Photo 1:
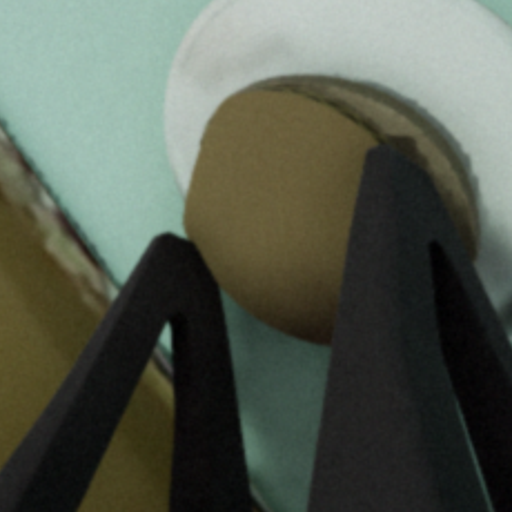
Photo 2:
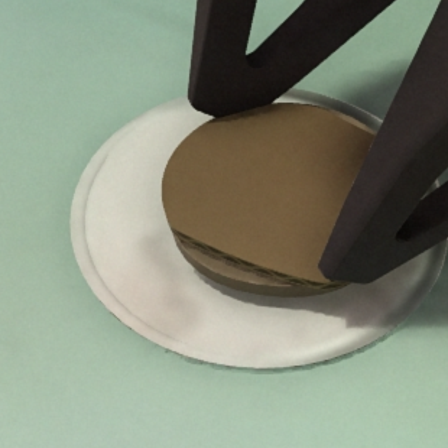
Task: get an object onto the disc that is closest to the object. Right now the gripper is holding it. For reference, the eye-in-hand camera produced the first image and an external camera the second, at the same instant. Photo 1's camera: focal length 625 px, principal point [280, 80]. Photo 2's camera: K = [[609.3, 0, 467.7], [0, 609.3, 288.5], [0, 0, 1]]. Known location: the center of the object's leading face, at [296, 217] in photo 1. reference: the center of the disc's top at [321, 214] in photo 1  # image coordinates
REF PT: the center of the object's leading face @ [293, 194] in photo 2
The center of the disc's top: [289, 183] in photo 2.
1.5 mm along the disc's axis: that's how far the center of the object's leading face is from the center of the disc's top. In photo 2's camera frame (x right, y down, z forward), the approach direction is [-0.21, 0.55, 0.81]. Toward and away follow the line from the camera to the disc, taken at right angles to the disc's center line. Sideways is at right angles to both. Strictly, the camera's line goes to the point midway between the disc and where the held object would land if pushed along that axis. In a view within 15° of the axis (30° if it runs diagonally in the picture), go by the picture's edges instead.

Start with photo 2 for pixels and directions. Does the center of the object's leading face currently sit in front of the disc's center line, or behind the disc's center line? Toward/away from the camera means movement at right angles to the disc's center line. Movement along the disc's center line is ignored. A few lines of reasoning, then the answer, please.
Photo 2: leading end at [293, 194], disc at [289, 183]
Photo 1: leading end at [296, 217], disc at [321, 214]
Let g be the gap along the axis, d the offset away from photo 2's camera, and s the offset to the right in photo 2
s ≈ 0.7 mm
In photo 2 it looks -2.3 mm out along the axis: 0.68 g + 0.74 d = -2.3
In photo 1 it looks 3.4 mm out along the axis: 0.64 g - 0.46 d + 0.61 s = 3.4
Solving: g = 1.5 mm, d = -4.4 mm
So: in front
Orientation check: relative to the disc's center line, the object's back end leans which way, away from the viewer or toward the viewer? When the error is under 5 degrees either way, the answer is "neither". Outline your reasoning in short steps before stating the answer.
If it were straight, the object would be seen about 42° from end-on
It's seen about 41° from end-on
Its back end leans 42 - 41 = 1° toward the viewer, so its leading end points away from the viewer
So: neither
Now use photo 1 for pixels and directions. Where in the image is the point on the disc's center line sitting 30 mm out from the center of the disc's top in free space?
[238, 317]
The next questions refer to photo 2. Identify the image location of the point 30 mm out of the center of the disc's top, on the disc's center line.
[285, 76]
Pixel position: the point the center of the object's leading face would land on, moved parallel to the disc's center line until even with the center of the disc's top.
[293, 198]
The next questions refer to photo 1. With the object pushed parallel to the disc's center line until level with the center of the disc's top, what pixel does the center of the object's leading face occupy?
[300, 213]
